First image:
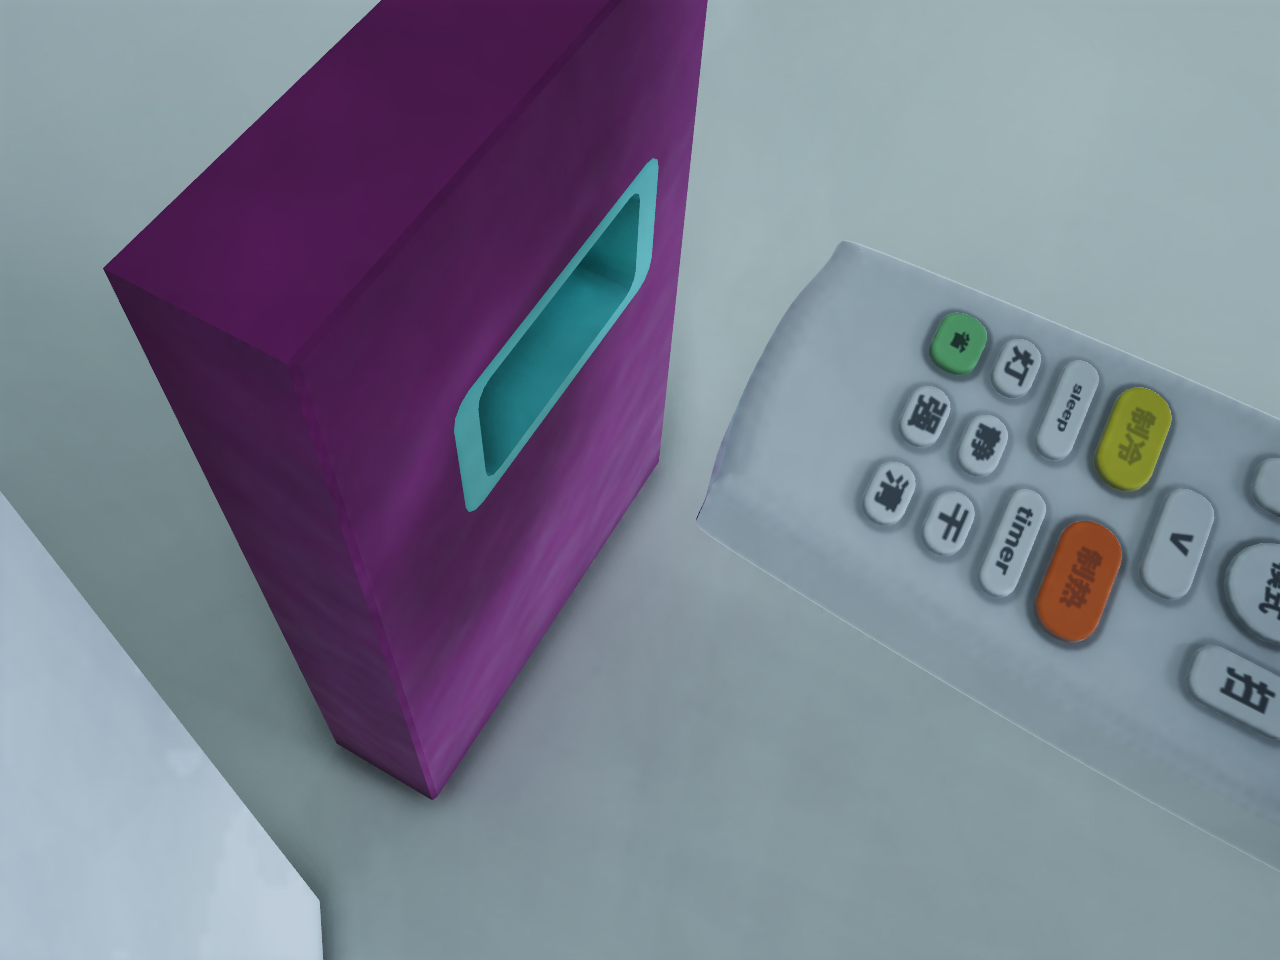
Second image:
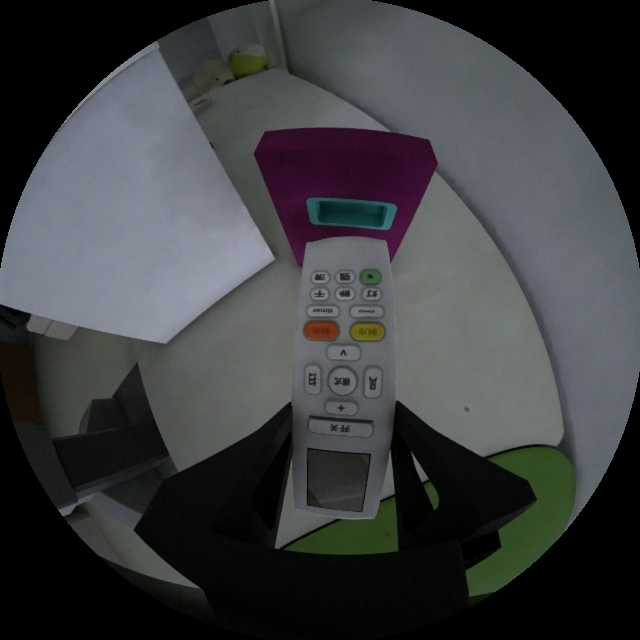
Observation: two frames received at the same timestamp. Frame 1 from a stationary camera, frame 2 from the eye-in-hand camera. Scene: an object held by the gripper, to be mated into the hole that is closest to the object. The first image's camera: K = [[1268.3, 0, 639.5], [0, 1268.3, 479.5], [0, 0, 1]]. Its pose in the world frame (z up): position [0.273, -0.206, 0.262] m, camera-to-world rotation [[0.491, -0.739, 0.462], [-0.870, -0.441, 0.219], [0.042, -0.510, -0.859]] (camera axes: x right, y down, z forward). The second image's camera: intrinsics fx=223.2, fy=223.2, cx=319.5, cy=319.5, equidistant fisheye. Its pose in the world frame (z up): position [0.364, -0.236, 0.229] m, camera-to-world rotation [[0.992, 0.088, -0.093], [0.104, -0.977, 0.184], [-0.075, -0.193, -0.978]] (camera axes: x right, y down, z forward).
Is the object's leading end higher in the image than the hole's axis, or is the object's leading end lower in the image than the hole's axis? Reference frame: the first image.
Higher
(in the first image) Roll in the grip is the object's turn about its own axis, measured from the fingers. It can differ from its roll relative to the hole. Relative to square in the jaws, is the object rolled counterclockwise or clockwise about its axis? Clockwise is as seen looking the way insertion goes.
Counterclockwise
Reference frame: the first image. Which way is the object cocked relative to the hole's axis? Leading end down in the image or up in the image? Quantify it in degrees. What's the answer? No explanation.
1° up
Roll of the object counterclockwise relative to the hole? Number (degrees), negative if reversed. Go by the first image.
7
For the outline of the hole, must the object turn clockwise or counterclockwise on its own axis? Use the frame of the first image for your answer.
Clockwise
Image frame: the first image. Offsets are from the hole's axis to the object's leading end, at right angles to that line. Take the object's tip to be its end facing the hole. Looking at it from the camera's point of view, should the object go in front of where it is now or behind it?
behind
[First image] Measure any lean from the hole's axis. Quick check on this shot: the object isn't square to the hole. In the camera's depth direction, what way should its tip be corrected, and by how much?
Away from the camera, 9°
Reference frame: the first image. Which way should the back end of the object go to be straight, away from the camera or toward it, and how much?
Toward the camera, 9 degrees.
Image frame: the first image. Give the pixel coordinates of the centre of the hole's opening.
(564, 334)
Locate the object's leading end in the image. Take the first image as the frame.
(752, 374)
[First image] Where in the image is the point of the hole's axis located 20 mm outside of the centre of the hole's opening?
(689, 394)
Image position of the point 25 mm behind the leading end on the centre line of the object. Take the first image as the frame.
(930, 464)
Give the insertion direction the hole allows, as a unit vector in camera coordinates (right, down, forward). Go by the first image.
[-0.87, -0.44, 0.22]
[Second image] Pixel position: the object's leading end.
(347, 242)
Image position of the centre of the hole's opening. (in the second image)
(351, 214)
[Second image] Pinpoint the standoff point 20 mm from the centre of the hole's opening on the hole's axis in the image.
(349, 241)
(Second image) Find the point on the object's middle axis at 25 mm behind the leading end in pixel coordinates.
(347, 291)
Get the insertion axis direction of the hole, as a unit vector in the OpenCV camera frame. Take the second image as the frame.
[0.10, -0.98, 0.18]
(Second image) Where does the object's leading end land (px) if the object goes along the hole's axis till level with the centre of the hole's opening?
(349, 200)
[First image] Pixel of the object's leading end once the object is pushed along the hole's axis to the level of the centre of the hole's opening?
(558, 282)
